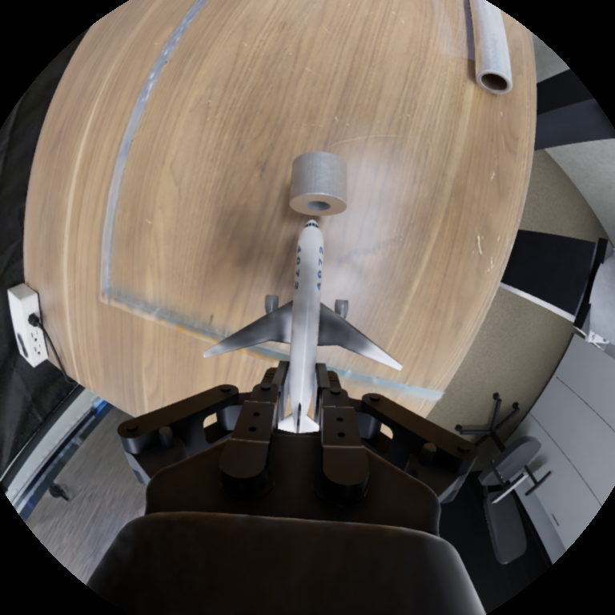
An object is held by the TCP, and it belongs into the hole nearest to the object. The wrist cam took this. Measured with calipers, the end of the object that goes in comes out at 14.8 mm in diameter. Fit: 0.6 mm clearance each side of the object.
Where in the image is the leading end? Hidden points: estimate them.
(312, 219)

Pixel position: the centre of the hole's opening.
(318, 206)

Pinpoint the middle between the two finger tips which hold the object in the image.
(301, 380)

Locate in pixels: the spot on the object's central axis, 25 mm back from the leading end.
(309, 257)

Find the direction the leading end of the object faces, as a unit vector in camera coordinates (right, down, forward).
[0.07, -1.00, -0.01]

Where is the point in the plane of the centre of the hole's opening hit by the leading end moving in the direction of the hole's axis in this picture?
(313, 205)

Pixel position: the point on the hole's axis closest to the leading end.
(317, 220)

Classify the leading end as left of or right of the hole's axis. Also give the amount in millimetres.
3.2 mm left

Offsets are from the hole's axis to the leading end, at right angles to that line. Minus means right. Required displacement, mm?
-3.2 mm

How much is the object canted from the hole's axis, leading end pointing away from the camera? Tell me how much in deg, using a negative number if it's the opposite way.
0
